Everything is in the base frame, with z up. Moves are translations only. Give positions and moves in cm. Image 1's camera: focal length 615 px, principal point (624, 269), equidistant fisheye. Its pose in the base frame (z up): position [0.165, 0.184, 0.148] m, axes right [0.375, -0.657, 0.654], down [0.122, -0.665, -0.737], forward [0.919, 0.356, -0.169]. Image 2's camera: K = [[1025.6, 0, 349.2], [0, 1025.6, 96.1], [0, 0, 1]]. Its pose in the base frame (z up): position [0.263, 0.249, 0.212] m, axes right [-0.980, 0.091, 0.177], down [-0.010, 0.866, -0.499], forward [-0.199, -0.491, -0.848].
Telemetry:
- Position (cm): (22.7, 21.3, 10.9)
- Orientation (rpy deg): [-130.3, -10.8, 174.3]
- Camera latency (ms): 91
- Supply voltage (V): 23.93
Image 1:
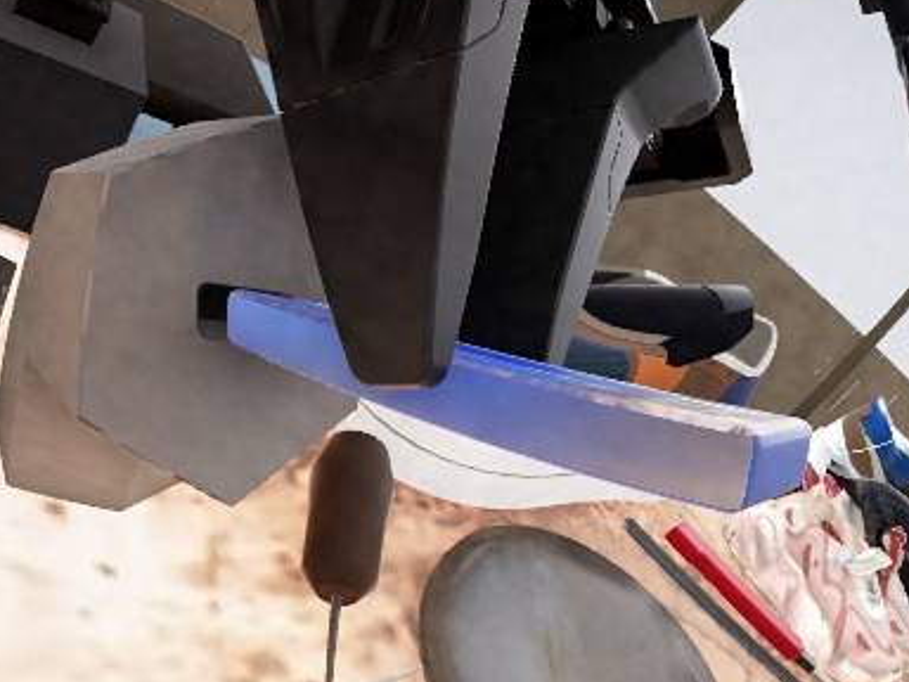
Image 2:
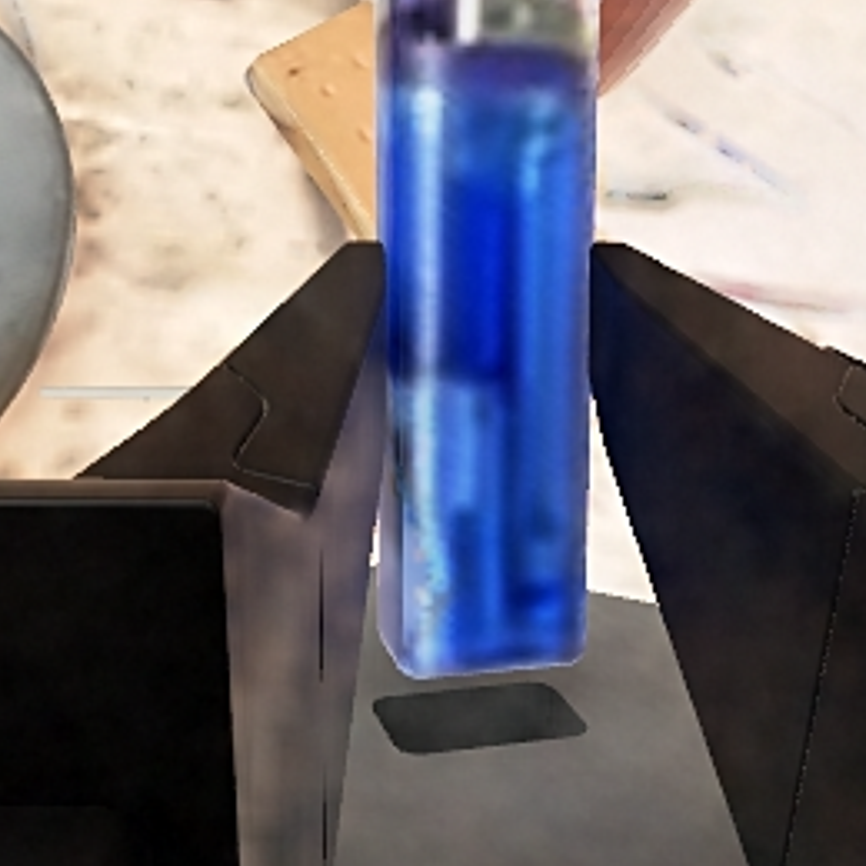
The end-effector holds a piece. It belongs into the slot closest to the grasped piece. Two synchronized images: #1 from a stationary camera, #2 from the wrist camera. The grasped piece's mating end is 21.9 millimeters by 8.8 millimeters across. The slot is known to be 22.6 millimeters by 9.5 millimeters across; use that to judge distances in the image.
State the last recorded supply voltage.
23.93 V

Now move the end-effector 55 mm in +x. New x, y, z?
(28.2, 21.3, 10.9)
